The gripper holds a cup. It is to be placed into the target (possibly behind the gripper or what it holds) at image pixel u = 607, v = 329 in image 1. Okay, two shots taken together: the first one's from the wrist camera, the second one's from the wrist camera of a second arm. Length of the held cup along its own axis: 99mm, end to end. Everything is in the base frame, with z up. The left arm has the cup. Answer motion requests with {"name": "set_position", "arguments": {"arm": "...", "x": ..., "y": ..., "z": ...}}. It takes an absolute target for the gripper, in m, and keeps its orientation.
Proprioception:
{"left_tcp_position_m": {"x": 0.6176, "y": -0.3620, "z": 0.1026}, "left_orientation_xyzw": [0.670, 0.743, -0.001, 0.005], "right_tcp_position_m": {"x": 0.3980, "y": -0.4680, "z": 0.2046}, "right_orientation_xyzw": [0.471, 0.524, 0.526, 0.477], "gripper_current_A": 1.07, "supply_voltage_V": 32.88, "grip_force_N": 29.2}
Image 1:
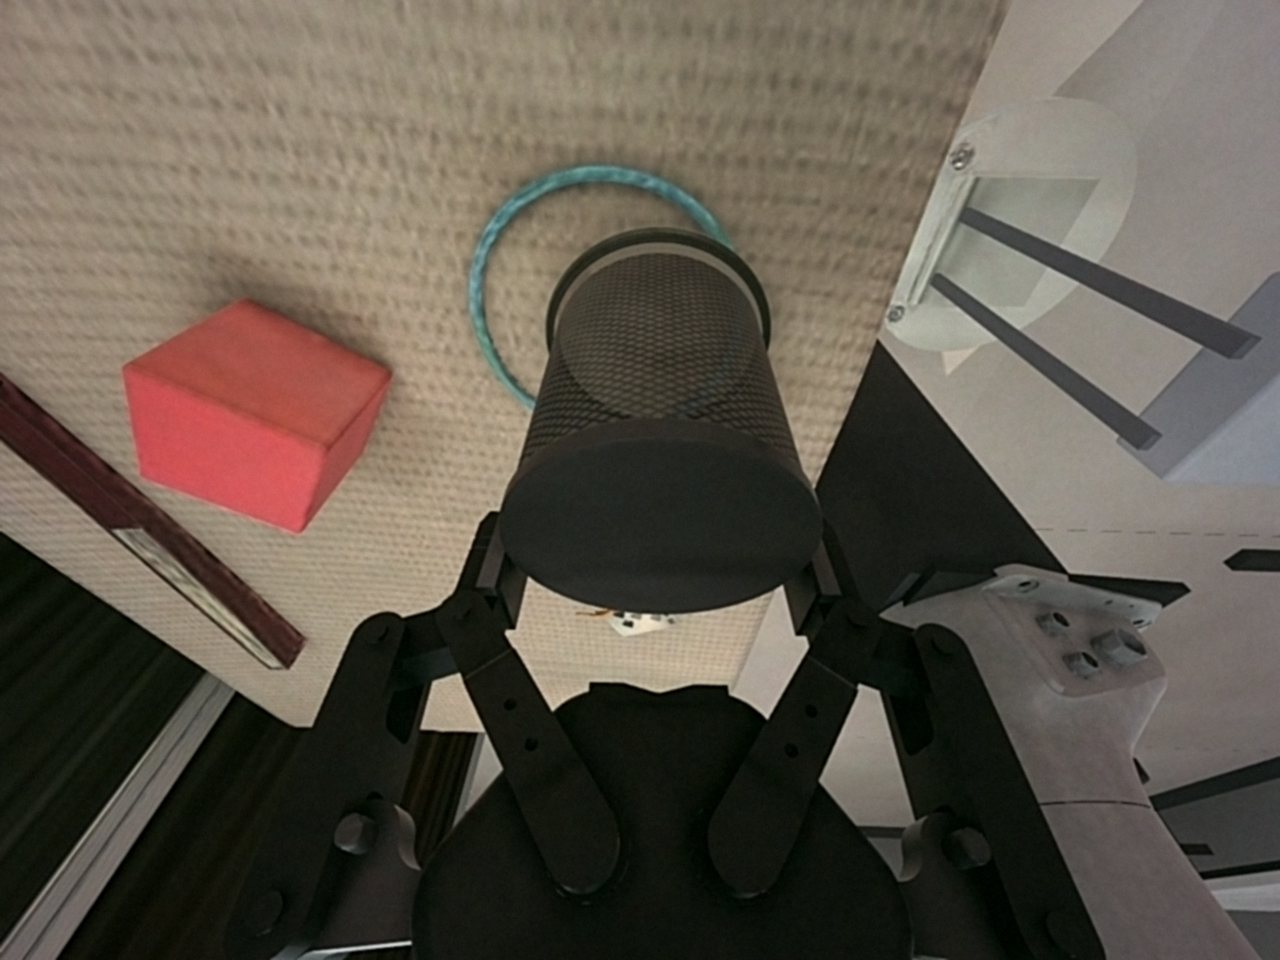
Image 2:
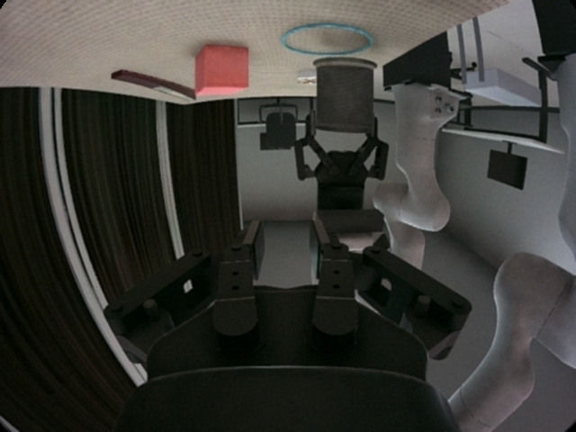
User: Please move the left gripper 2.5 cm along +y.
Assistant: {"name": "set_position", "arguments": {"arm": "left", "x": 0.6176, "y": -0.3370, "z": 0.1026}}
